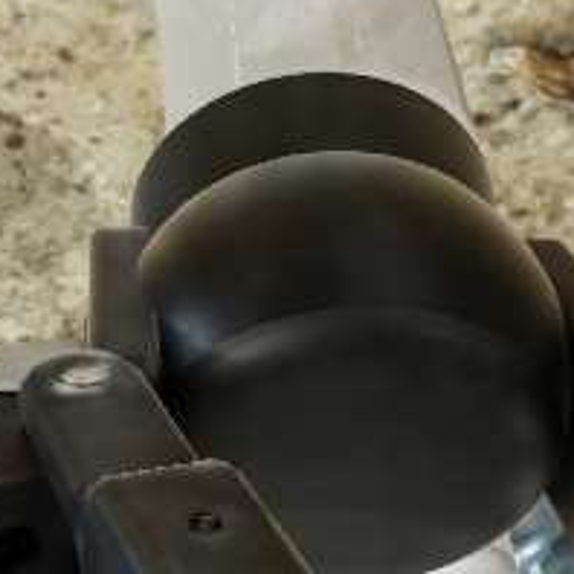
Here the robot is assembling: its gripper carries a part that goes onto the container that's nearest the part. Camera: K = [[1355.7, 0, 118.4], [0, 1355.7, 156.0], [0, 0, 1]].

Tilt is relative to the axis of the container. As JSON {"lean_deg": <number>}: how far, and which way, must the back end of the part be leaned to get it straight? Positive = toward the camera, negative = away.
{"lean_deg": -9}
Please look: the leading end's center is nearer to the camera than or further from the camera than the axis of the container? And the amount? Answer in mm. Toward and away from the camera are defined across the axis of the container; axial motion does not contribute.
0.1 mm further
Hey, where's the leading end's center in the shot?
(309, 217)
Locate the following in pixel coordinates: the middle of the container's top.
(323, 179)
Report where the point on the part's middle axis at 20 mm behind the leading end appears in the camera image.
(326, 325)
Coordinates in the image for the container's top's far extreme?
(339, 273)
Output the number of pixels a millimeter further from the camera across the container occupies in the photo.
4.8
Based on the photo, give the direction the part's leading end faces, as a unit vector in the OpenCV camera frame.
[0.00, -0.62, 0.78]
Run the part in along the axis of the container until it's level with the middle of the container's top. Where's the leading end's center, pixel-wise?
(303, 183)
